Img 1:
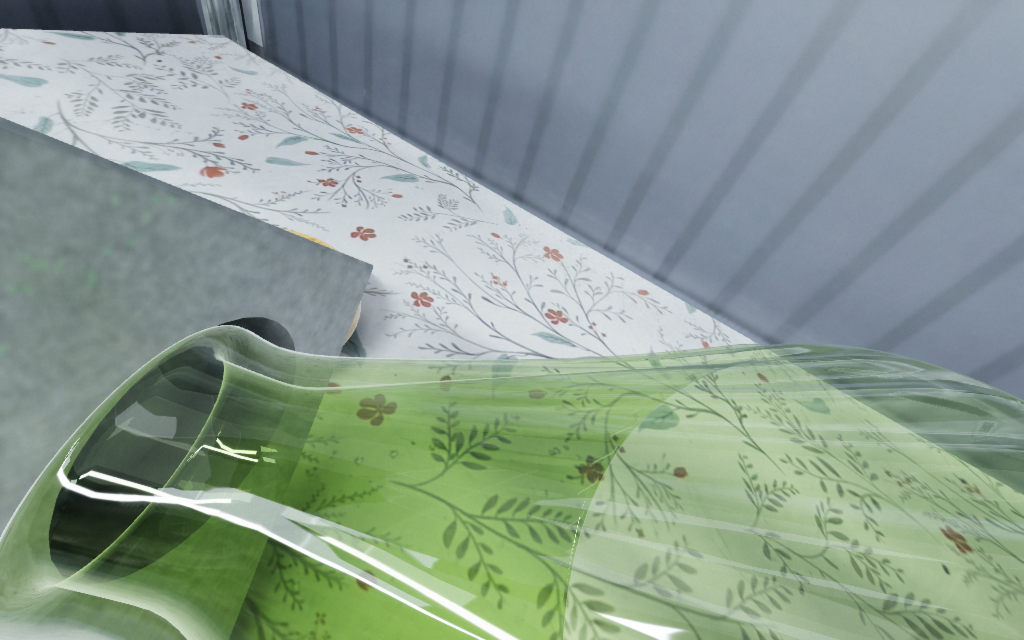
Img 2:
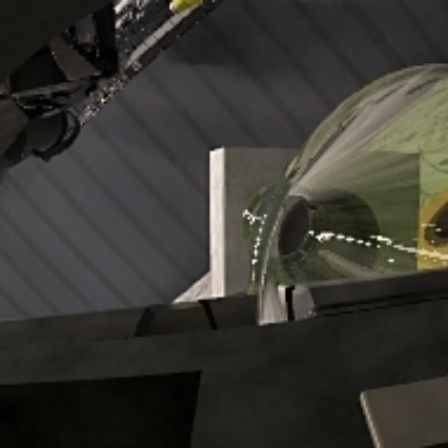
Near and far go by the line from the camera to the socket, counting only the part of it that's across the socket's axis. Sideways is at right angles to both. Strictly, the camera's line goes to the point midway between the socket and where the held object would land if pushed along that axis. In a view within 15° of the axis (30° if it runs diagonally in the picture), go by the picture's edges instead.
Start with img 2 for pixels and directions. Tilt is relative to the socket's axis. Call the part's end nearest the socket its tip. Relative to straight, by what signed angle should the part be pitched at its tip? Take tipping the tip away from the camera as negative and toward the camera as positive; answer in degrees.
-14°

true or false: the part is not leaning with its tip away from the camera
true

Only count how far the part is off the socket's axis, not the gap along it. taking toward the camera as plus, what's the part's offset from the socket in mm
+22.9 mm

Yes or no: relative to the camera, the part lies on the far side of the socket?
No

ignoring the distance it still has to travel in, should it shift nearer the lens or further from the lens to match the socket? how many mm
further from the lens, 22.9 mm
